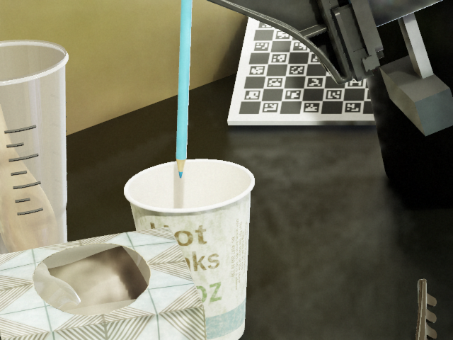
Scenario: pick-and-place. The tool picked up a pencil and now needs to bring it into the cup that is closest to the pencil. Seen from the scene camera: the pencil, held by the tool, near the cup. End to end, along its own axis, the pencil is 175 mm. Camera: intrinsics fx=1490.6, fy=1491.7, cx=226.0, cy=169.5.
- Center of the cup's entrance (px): (189, 183)
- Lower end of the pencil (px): (180, 178)
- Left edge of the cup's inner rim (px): (127, 188)
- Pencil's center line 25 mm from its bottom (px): (181, 143)
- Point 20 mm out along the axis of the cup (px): (186, 156)
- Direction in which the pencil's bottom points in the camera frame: [-0.04, 0.94, 0.35]
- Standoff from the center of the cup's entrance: 4.7 mm
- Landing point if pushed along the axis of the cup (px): (181, 184)
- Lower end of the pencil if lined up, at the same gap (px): (188, 176)
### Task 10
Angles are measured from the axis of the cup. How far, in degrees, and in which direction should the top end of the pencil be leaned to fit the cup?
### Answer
7° to the left
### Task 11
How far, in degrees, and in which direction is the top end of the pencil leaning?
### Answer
7° to the right
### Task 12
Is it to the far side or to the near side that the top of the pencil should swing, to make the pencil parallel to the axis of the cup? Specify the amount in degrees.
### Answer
1° to the near side
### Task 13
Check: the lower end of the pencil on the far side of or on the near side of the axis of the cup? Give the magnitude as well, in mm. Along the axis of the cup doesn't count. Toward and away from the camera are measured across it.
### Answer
1.0 mm to the near side
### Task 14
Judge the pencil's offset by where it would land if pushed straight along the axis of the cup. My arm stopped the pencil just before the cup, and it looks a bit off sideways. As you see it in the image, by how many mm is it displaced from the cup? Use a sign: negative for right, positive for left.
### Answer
+5.6 mm
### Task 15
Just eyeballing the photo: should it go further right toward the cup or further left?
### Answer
It should go further right.
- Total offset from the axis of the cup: 5.7 mm
